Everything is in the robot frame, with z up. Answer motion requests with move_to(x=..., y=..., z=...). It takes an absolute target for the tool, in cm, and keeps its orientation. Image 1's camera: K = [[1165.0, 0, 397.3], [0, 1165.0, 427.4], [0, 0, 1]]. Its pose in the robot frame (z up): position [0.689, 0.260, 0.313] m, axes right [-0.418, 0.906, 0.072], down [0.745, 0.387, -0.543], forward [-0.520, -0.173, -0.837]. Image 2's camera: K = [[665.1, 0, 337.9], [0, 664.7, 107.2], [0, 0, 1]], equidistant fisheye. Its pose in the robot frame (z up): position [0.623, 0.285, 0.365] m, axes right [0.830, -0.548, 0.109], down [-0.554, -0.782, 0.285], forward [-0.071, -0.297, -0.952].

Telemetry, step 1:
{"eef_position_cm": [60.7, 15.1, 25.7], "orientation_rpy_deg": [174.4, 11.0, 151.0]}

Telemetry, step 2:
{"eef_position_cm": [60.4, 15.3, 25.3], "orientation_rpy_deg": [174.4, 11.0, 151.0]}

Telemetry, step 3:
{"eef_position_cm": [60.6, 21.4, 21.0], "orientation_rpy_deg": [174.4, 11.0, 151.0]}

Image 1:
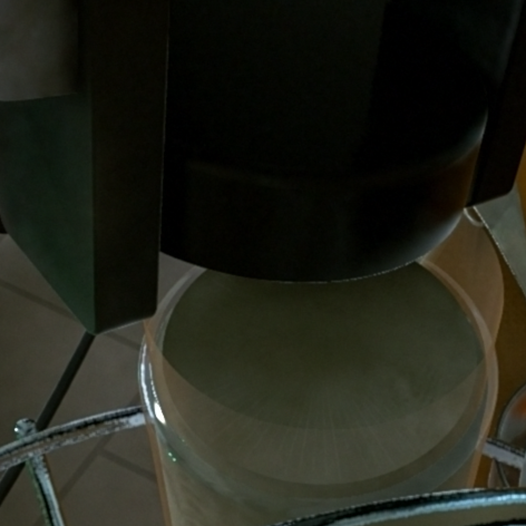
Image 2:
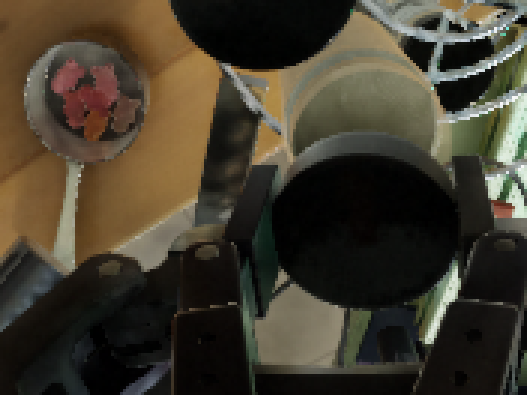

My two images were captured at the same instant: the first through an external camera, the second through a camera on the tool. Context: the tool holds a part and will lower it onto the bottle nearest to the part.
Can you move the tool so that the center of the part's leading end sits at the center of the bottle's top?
move_to(x=61.6, y=22.6, z=19.3)
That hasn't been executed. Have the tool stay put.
move_to(x=60.6, y=21.4, z=21.0)
